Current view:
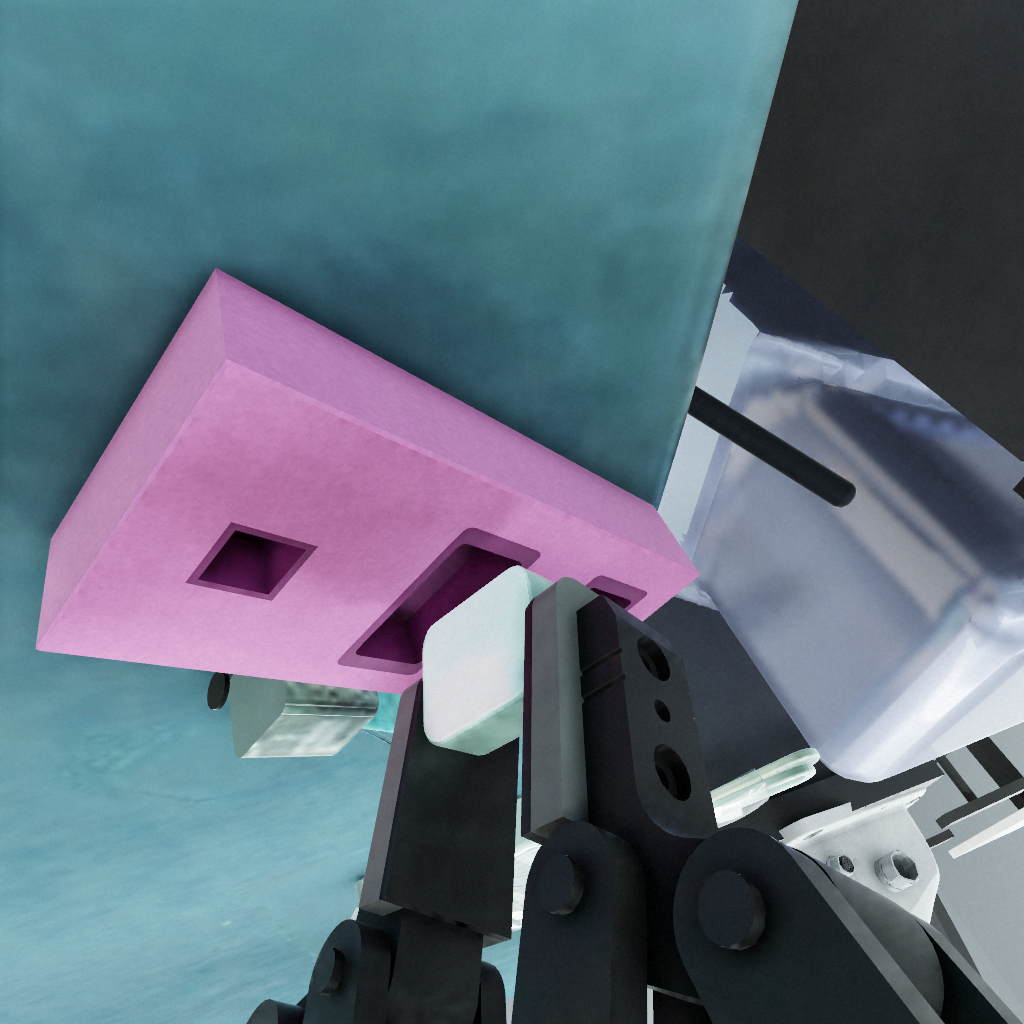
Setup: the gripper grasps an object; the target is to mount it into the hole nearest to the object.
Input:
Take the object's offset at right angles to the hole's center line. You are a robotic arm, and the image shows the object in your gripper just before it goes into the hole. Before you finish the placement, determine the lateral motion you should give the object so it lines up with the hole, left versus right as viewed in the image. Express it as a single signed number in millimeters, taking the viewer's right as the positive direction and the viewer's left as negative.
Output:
-8.7 mm
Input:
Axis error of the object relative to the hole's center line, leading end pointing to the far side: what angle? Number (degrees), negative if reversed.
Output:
2.2
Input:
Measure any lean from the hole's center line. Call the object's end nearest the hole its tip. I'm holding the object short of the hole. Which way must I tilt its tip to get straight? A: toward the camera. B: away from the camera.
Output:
A
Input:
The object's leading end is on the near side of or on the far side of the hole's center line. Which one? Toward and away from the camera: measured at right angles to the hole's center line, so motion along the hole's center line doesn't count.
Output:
near side
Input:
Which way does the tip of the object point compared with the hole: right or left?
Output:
Right
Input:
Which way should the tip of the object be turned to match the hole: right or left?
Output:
Left
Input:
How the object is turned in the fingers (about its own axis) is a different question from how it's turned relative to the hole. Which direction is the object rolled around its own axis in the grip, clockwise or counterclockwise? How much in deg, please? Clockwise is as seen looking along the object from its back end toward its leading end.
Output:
clockwise, 0.1 degrees
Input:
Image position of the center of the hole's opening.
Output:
(437, 609)
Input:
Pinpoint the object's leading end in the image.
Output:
(489, 607)
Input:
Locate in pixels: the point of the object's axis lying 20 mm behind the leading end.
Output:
(497, 718)
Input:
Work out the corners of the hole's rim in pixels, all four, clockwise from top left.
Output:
(462, 542), (524, 563), (417, 664), (352, 654)
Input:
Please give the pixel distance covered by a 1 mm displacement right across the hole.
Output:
5.5
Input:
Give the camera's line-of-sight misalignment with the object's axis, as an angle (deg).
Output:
56.3 degrees
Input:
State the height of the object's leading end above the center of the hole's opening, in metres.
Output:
0.0077 m
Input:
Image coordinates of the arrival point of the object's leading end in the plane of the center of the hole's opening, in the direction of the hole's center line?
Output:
(476, 573)
